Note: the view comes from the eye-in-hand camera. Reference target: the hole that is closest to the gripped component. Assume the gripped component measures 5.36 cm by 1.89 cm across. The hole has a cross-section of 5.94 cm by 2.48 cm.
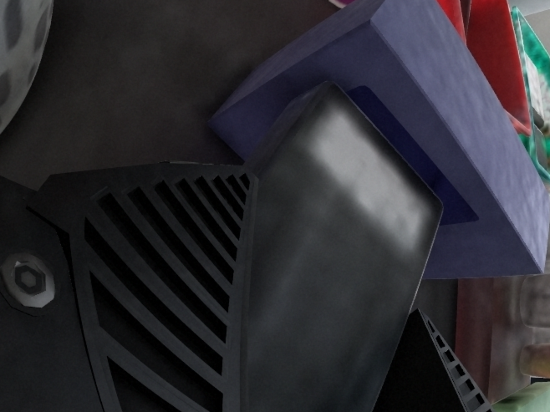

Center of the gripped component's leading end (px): (373, 152)

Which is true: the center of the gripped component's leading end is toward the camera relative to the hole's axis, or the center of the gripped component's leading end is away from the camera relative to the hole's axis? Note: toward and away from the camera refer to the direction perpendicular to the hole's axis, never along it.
Toward

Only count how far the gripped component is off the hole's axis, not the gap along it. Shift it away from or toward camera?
Away

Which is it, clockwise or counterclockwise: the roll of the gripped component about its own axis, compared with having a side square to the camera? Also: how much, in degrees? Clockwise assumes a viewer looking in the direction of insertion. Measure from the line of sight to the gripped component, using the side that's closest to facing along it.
Clockwise, 34°
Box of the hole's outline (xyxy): [315, 87, 475, 227]
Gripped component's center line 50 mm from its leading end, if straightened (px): (298, 308)
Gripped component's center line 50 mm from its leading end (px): (297, 307)
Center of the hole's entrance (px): (402, 167)
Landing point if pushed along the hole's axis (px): (376, 147)

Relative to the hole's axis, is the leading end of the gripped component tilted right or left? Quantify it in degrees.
0°

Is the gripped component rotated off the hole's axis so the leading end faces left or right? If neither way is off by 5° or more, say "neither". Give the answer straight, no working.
neither
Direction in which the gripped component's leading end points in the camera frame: [0.36, -0.71, 0.60]
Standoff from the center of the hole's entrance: 1.8 mm
